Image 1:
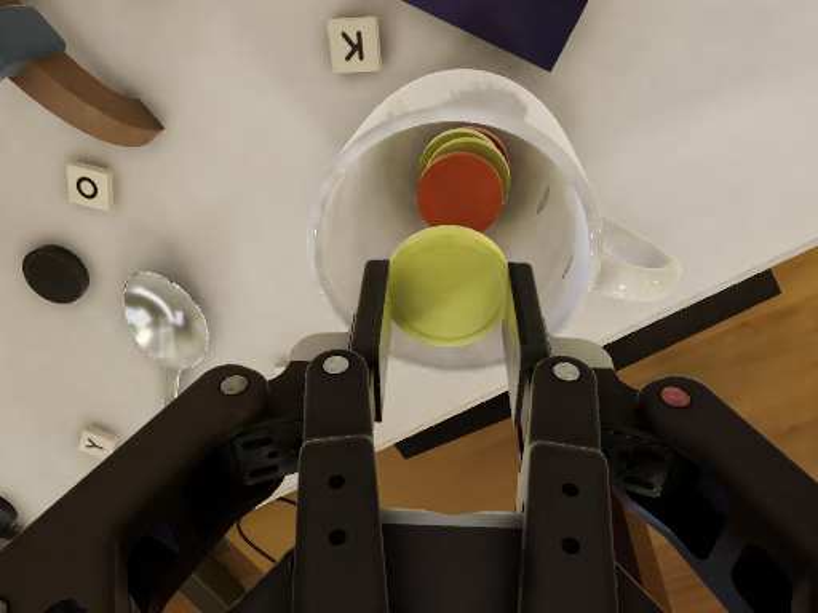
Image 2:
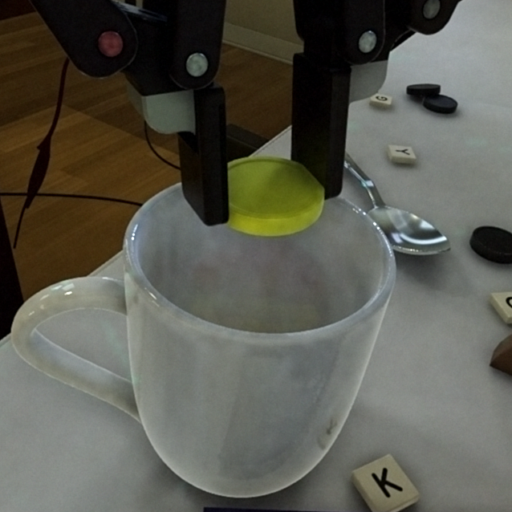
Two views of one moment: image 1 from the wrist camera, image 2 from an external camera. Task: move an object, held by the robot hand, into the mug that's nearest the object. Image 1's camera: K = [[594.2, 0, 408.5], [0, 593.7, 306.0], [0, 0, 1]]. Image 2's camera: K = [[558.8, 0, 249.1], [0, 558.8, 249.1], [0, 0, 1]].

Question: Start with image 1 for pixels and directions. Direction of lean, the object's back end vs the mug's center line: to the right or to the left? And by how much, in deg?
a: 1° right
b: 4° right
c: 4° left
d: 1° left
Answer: b
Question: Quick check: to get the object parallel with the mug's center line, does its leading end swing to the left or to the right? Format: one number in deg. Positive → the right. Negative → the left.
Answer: 4
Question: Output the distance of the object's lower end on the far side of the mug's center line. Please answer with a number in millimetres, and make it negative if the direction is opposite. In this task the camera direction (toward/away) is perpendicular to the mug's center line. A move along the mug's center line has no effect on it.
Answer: 0.7
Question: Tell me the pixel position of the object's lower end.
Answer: (447, 283)
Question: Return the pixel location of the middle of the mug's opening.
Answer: (450, 258)
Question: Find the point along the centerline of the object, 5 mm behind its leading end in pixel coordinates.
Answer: (447, 292)
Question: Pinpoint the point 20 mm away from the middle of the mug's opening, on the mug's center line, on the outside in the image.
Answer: (446, 292)
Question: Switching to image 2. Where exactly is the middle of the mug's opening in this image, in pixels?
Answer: (261, 240)
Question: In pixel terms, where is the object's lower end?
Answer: (265, 201)
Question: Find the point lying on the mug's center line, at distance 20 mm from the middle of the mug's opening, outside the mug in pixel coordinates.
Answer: (269, 184)
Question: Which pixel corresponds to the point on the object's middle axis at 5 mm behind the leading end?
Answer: (266, 187)
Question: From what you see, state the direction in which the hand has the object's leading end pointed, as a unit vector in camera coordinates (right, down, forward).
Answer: [-0.04, 0.77, 0.64]
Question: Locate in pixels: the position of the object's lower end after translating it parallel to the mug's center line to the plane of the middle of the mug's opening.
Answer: (260, 239)
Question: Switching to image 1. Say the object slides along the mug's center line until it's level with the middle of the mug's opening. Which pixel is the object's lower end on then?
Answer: (450, 260)
